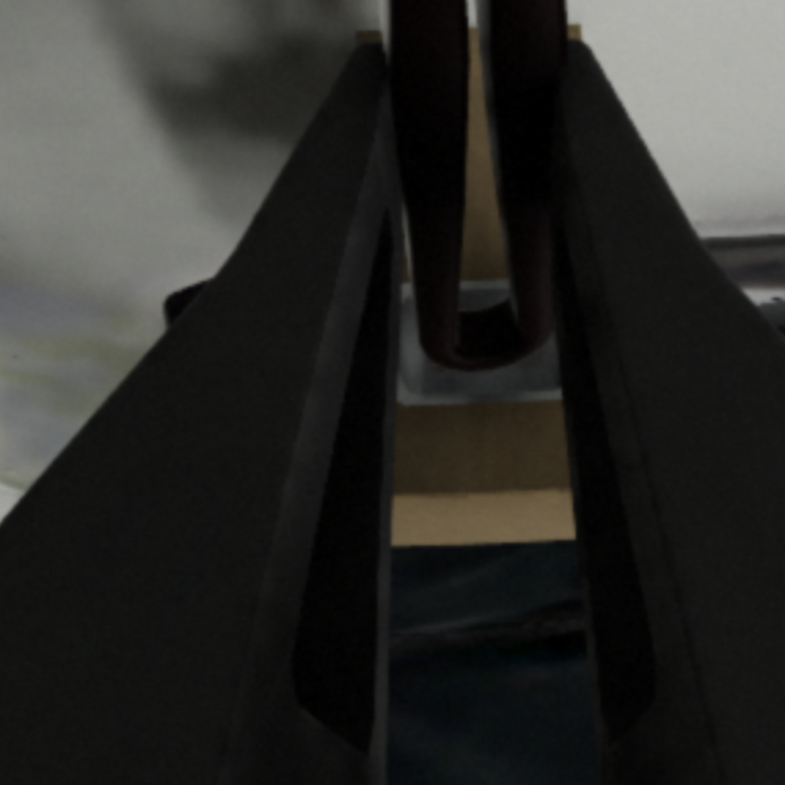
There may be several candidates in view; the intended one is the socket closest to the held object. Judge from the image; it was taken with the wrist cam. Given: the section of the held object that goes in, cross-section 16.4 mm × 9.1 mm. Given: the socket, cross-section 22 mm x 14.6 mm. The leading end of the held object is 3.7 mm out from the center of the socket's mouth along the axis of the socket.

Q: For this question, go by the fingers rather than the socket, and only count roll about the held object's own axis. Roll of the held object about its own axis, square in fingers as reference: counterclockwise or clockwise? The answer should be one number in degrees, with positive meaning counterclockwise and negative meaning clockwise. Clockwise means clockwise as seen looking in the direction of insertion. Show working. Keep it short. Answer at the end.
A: Across its leading end, its midline runs from [450, 354] to [519, 342]
Square in the fingers, that would run from [450, 348] to [520, 347]
So it's rolled about 10° counterclockwise
=> 10
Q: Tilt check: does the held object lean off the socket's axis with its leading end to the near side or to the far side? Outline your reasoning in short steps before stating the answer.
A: If it were straight, the held object would be seen about 19° from end-on
It's seen about 30° from end-on
Its rear end leans 30 - 19 = 11° to the far side, so its leading end points to the near side
=> near side
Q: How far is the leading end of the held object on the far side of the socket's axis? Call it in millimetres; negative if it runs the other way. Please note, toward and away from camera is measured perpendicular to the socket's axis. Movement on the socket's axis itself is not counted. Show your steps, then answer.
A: Leading end at [485, 348], socket at [484, 340]
Gap along the axis ≈ 3.7 mm
Pushed straight in, it lands at [485, 357]
Its miss has a component of 17.1 px to the near side
Scale that way ≈ 7.18 px/mm
Offset = 17.1 / 7.18 = 2.4 mm
=> -2.4
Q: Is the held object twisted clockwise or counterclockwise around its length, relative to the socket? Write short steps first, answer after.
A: Across its leading end, its midline runs from [450, 354] to [519, 342]
Matched to the socket, that would run from [450, 349] to [520, 346]
So it's rolled about 9° counterclockwise
=> counterclockwise
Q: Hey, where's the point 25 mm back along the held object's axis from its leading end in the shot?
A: [479, 235]
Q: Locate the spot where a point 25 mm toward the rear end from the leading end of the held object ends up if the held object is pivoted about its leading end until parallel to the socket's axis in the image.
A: [480, 271]
